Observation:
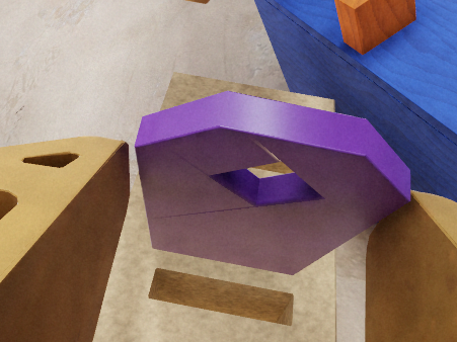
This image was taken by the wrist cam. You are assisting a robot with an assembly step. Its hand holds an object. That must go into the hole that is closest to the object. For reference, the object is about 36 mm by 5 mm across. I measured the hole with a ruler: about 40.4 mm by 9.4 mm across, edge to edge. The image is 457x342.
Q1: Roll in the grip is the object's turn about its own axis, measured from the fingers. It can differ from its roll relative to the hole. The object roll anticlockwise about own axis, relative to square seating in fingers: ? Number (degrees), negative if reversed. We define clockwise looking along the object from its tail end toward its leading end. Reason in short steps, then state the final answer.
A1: Across its leading end, its midline runs from (153, 239) to (294, 266)
Square in the fingers, that would run from (153, 239) to (294, 266)
So it's rolled about 0°
So: 0
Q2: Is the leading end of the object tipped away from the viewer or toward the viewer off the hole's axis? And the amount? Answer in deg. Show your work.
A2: If it were straight, the object would be seen about 28° from end-on
It's seen about 15° from end-on
Its tail end leans 28 - 15 = 13° toward the viewer, so its leading end points away from the viewer
So: away, 13 degrees
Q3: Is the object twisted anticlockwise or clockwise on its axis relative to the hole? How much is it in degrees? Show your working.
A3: Across its leading end, its midline runs from (153, 239) to (294, 266)
Matched to the hole, that would run from (154, 237) to (294, 267)
So it's rolled about 1° anticlockwise
So: anticlockwise, 1 degree
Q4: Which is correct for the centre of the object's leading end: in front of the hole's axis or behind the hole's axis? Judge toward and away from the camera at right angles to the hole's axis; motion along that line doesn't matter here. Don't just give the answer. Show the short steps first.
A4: Leading end at (224, 252), hole at (221, 296)
Gap along the axis ≈ 18.7 mm
Pushed straight in, it lands at (217, 282)
Its miss has a component of 11.9 px away from the viewer
Scale that way ≈ 3.3 px/mm
Offset = 11.9 / 3.3 = 3.6 mm
So: behind
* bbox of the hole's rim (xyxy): [147, 267, 293, 326]
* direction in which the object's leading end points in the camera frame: [-0.10, 0.36, 0.93]
